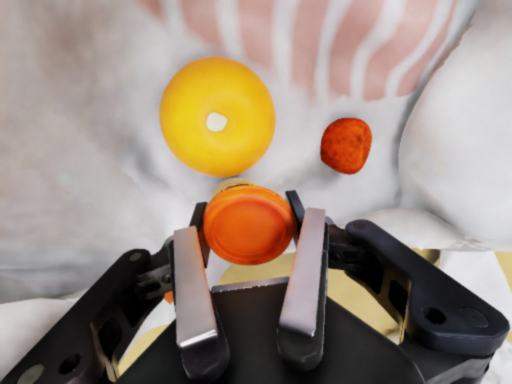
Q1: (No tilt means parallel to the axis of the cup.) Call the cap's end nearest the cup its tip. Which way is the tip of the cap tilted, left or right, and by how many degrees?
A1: Right, 10 degrees

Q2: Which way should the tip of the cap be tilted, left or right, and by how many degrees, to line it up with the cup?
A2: Left, 10 degrees

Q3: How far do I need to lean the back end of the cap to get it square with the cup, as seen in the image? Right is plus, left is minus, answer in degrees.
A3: 10°

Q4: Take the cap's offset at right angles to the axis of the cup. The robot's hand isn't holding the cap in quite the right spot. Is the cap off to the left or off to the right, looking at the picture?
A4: It's off to the right.

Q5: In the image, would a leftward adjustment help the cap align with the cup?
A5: Yes

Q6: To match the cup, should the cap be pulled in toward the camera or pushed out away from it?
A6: Pushed out
